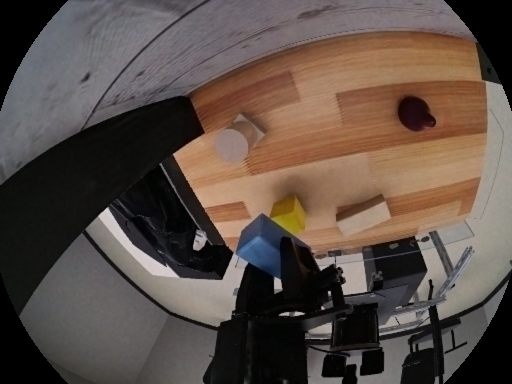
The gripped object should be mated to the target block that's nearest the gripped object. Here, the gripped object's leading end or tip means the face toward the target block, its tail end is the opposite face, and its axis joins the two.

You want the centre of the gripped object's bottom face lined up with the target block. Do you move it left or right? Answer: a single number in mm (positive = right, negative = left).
6.0

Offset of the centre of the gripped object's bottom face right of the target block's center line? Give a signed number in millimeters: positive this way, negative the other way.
-6.0

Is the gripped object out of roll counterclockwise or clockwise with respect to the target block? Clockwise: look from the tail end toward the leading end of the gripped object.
counterclockwise

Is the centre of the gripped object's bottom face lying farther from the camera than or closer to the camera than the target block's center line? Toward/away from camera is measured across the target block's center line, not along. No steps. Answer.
closer

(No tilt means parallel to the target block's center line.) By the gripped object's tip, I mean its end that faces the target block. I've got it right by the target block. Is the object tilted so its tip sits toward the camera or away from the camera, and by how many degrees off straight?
Tip away from the camera, 5°

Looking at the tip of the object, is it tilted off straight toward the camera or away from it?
Away

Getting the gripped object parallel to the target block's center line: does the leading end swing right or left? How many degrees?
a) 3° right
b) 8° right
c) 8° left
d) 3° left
b
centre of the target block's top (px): x=286, y=225
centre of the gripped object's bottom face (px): x=277, y=239
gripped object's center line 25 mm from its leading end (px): x=276, y=261
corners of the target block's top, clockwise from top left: x=268, y=219, x=293, y=211, x=304, y=231, x=281, y=237
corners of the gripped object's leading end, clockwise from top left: x=240, y=230, x=262, y=211, x=311, y=247, x=289, y=261
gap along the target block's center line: 32.7 mm
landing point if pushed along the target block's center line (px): x=282, y=215
